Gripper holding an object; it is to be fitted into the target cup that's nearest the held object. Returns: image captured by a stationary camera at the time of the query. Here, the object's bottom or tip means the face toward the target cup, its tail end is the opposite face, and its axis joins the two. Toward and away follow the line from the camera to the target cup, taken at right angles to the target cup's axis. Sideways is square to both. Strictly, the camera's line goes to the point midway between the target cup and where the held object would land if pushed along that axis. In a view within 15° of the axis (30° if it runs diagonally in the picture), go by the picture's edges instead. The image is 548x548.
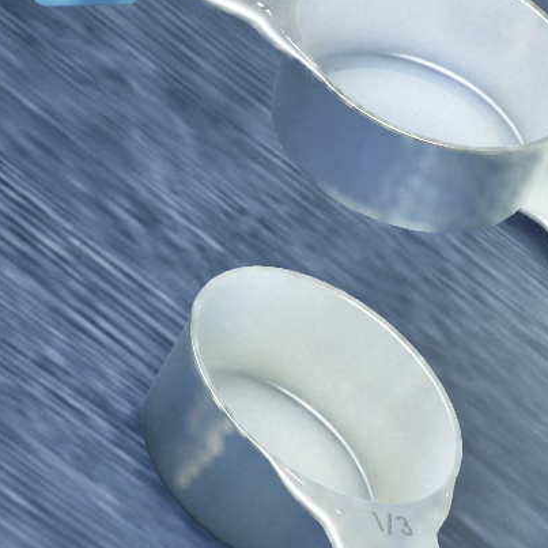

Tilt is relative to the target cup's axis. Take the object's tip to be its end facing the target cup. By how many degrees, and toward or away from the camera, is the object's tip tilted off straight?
7 degrees, away from the camera.
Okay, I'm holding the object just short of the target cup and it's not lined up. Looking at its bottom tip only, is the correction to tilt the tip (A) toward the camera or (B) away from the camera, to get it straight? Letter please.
A
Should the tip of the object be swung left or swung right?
It should be swung left.
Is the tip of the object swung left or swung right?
It's swung right.
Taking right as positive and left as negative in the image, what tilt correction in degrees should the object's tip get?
-13°
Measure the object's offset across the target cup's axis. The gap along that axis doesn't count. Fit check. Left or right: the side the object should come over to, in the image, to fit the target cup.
Right
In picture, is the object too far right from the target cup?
No
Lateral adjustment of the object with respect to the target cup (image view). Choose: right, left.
Right
